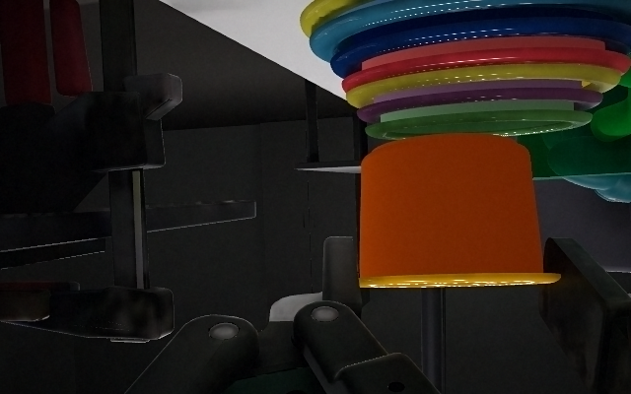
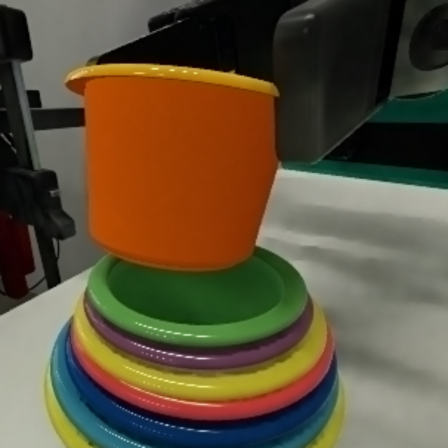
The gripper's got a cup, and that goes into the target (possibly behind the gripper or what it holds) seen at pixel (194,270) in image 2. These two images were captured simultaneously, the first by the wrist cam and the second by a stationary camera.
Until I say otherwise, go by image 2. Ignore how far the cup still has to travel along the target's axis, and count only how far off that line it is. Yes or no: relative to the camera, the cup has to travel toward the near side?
Yes
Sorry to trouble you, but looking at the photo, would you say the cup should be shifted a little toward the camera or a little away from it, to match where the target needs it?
toward
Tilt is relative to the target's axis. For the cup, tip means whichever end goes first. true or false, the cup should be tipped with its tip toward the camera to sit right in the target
false
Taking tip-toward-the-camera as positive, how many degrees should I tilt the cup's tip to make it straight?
-7 degrees
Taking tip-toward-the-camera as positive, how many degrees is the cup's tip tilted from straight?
7 degrees
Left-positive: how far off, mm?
6.5 mm
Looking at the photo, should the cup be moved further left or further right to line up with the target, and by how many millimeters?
Further right, 6.5 mm
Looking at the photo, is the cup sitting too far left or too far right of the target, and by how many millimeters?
Too far left, 6.5 mm
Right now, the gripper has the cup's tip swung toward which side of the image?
Left
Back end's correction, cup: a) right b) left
b
